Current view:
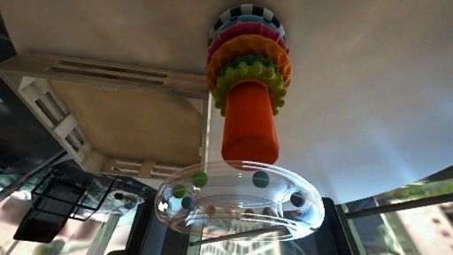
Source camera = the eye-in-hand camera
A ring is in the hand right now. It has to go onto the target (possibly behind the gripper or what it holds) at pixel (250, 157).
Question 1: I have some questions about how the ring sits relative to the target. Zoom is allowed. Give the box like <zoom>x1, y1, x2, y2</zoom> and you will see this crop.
<zoom>90, 15, 330, 255</zoom>
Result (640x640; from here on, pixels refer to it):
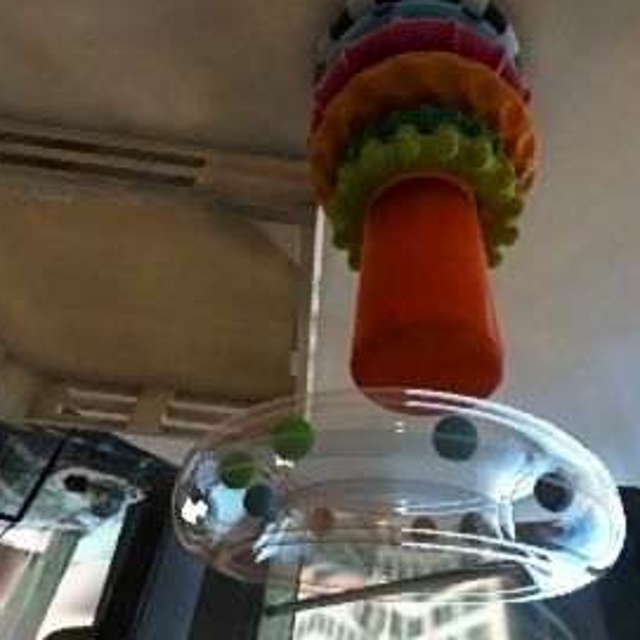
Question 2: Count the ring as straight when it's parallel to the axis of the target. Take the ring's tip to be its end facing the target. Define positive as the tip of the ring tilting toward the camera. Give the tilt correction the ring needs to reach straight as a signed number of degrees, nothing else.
-5.9
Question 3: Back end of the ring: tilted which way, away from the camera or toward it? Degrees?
Away from the camera, 5.9°
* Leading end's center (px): (392, 464)
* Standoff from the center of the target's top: 25 mm
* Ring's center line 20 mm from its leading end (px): (389, 570)
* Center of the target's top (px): (427, 380)
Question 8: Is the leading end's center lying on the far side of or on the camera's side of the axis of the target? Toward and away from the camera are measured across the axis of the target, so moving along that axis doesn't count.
Camera's side
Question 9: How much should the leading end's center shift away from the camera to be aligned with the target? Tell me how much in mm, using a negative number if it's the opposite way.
+4
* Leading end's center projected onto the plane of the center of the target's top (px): (393, 370)
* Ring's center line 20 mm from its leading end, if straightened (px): (390, 567)
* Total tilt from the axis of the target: 6.0°
